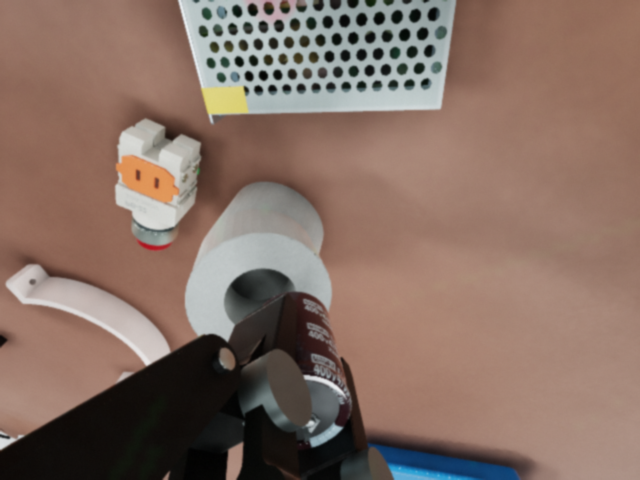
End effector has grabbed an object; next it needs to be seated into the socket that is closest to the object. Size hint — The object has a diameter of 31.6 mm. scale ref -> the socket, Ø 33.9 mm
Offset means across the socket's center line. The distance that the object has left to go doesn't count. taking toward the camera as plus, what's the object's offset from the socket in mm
-3.0 mm
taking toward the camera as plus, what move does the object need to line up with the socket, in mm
+3.0 mm
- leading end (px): [292, 322]
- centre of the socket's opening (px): [261, 301]
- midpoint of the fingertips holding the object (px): [296, 344]
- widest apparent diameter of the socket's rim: 74 px
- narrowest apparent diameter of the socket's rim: 63 px
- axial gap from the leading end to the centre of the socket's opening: 16.9 mm
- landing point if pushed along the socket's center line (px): [288, 302]
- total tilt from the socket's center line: 4.6°
